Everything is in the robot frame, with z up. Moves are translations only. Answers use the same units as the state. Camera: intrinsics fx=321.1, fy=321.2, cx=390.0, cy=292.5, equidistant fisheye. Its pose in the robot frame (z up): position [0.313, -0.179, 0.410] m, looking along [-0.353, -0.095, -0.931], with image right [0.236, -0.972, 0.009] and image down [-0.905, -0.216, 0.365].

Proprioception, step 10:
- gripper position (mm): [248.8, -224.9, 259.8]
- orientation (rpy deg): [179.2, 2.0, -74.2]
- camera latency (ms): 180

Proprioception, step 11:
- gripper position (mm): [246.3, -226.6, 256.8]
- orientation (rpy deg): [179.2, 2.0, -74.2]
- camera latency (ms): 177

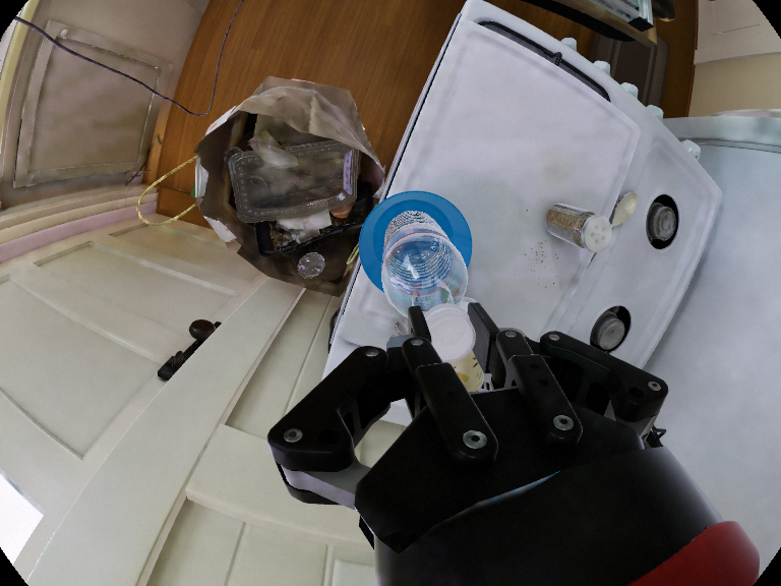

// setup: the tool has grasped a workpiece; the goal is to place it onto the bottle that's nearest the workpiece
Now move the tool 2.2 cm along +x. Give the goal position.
[268.3, -226.6, 256.8]
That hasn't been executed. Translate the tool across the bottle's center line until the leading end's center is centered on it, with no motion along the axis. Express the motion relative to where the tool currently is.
[3.0, 4.5, 0.0]
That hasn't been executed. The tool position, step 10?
[248.8, -224.9, 259.8]
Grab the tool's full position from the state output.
[246.3, -226.6, 256.8]
